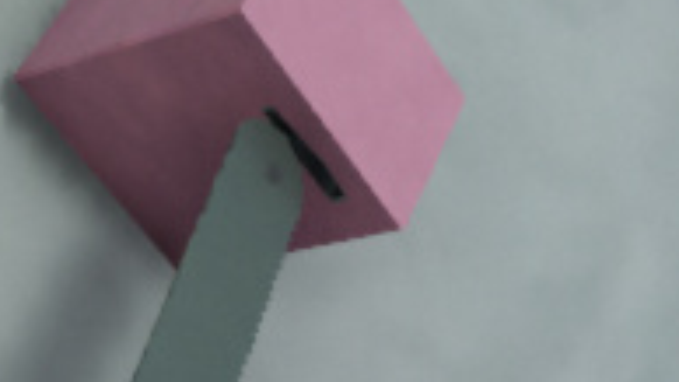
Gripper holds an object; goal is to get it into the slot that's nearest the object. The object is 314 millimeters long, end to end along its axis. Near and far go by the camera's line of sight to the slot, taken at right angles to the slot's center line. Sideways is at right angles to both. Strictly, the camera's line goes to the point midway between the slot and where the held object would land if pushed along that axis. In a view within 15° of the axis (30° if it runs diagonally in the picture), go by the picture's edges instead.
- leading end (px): (283, 136)
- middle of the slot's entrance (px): (306, 154)
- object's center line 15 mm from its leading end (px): (247, 231)
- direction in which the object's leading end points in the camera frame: [0.17, -0.70, 0.69]
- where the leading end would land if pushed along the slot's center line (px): (287, 128)
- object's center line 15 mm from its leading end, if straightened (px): (228, 235)
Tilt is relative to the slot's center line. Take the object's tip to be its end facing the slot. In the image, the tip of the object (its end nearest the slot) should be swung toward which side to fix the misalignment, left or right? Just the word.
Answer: right
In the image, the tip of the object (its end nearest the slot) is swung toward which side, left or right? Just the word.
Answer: left
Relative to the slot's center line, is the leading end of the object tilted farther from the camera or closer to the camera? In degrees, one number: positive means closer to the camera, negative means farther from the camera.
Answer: -7
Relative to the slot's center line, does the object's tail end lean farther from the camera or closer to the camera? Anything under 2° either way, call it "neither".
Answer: closer
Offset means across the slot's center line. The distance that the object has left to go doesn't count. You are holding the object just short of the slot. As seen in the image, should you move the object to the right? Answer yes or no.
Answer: Yes
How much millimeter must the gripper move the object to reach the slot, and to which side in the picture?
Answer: 3.0 mm to the right
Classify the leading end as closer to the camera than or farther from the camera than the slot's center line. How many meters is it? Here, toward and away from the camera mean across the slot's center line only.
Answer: 0.0022 m closer
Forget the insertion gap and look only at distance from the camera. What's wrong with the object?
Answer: Too close to the camera.
